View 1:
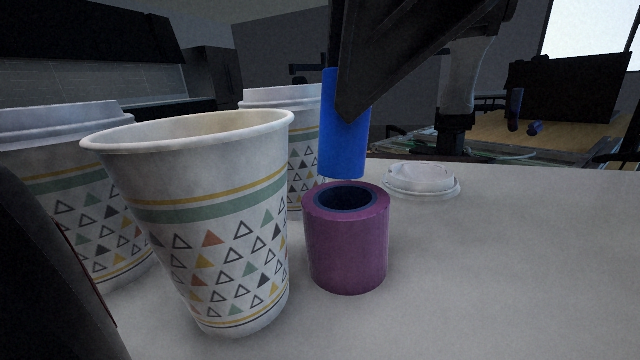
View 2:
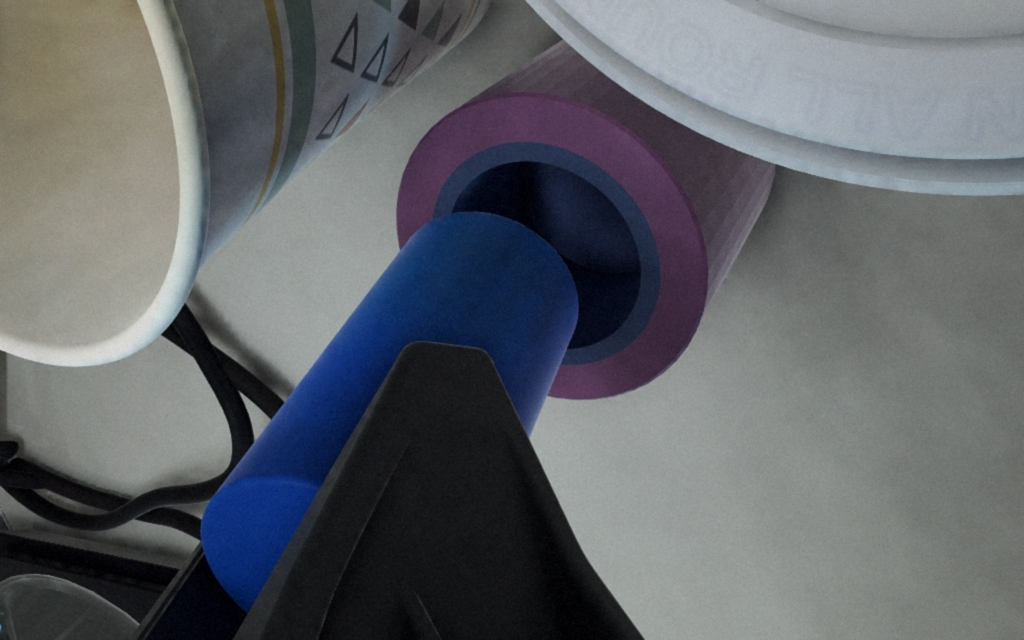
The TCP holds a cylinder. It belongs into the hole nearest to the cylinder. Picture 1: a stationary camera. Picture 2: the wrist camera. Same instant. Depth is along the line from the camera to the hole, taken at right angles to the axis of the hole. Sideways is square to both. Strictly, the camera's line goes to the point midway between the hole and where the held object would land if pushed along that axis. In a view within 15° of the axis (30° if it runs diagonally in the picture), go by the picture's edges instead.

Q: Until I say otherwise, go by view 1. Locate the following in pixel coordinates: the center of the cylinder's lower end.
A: (340, 173)
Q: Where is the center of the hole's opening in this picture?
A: (344, 196)
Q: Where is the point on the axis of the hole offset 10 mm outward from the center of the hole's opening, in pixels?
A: (344, 182)
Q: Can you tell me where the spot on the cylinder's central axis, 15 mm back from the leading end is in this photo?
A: (342, 149)
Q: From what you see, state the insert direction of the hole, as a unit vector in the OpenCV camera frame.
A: [0.07, 0.92, 0.38]
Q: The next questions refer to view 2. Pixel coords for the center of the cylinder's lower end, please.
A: (487, 294)
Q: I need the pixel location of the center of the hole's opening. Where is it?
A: (540, 259)
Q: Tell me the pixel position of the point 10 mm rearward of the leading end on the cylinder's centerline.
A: (467, 329)
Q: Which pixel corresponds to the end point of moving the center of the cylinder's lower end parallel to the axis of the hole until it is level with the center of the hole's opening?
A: (530, 249)
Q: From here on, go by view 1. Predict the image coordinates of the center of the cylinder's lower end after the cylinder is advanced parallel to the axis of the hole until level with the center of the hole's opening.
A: (341, 197)
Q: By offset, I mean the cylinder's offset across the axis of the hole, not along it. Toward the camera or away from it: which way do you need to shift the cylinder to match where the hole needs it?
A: Away
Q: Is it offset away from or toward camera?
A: Toward
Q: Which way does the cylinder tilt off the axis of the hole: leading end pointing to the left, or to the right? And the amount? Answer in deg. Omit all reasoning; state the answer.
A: 7 degrees left
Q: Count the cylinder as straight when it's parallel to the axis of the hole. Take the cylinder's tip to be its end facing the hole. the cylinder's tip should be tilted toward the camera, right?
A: no
